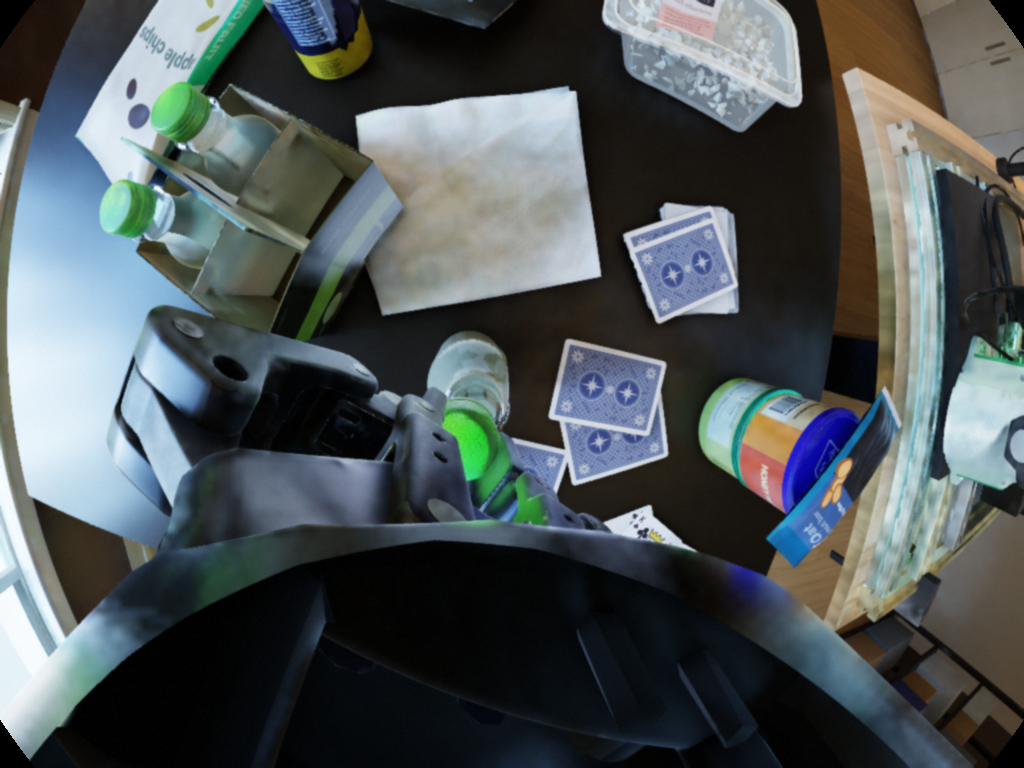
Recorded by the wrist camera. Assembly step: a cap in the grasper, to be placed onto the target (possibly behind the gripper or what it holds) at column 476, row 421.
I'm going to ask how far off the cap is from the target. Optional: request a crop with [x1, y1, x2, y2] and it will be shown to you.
[390, 350, 540, 500]
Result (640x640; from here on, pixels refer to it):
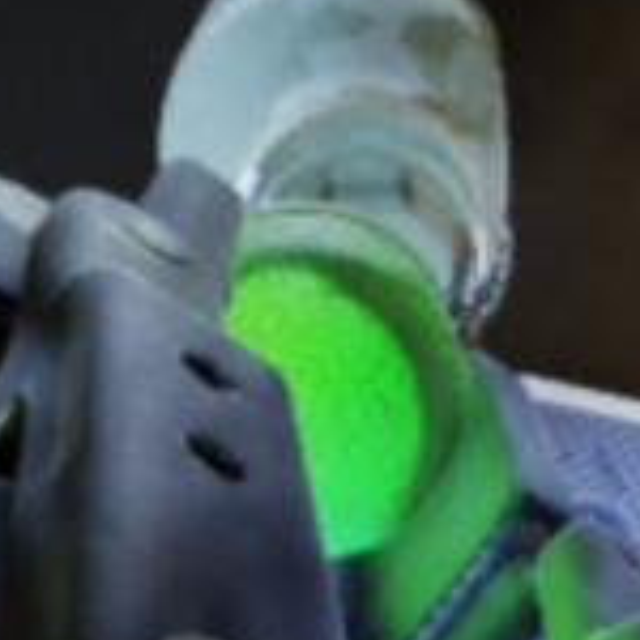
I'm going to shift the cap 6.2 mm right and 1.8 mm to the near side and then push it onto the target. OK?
Yes. It's already straight, so go ahead.
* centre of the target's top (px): (370, 305)
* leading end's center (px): (301, 348)
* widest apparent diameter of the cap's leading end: 303 px
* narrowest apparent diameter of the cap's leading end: 289 px
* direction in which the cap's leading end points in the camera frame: [-0.13, -0.17, 0.98]
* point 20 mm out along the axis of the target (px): (380, 375)
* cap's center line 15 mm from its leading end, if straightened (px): (301, 405)
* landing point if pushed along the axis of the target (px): (301, 329)
